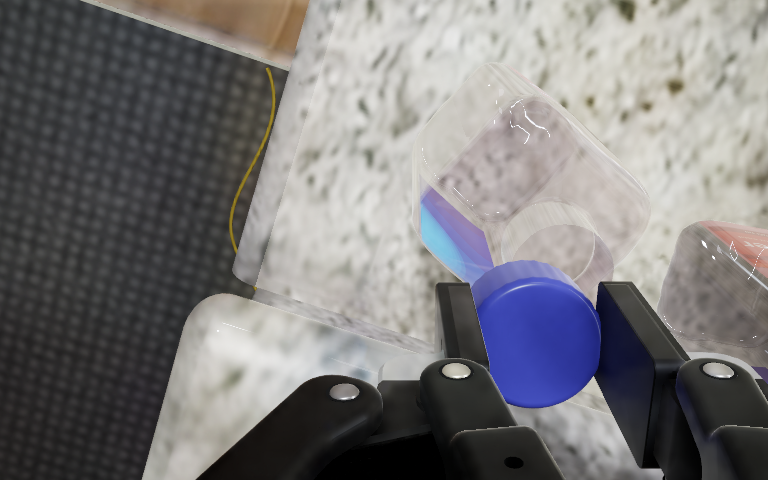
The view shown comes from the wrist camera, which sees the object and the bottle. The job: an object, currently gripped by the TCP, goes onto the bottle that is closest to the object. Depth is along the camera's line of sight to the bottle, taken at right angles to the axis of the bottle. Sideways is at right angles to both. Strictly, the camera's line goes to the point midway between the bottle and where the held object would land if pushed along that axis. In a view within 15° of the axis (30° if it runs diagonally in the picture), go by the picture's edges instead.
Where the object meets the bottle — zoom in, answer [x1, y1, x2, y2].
[370, 110, 720, 460]
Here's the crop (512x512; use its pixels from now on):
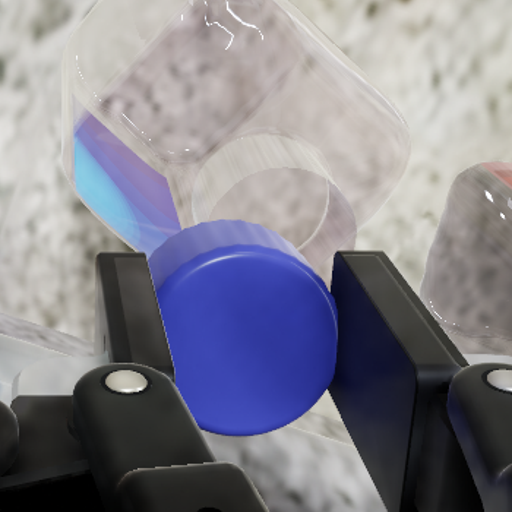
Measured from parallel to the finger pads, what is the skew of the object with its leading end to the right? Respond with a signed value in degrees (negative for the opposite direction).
0
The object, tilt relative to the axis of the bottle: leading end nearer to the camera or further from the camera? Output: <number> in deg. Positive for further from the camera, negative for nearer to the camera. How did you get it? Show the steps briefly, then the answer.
If it were straight, the object would be seen about 25° from end-on
It's seen about 20° from end-on
Its rear end leans 25 - 20 = 5° nearer to the camera, so its leading end points further from the camera
Answer: +5
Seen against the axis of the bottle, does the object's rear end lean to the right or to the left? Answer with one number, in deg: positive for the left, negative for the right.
-4
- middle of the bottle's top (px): (279, 239)
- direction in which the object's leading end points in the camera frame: [0.01, -0.19, 0.98]
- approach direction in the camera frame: [0.03, -0.31, 0.95]
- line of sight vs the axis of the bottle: 23 degrees
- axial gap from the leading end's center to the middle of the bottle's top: 11.9 mm
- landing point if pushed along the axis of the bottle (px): (214, 283)
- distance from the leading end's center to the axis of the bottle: 13.4 mm
